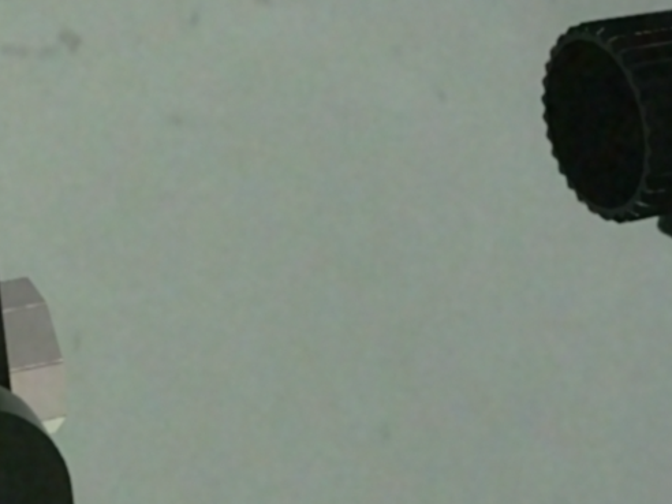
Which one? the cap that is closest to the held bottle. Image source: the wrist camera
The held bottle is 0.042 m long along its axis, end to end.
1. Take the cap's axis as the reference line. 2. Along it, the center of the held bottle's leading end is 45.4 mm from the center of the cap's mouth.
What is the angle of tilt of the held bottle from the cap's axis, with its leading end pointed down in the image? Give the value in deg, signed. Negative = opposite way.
0

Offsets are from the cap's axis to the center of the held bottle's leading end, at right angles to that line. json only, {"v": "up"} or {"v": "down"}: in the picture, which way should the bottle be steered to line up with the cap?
{"v": "up"}

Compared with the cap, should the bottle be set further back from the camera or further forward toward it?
Further forward

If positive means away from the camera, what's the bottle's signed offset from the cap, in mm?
+7 mm
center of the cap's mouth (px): (593, 124)
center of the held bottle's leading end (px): (41, 354)
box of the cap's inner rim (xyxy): [546, 40, 644, 208]
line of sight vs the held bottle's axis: 75 deg
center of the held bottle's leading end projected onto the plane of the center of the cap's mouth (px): (574, 250)
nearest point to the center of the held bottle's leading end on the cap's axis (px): (41, 224)
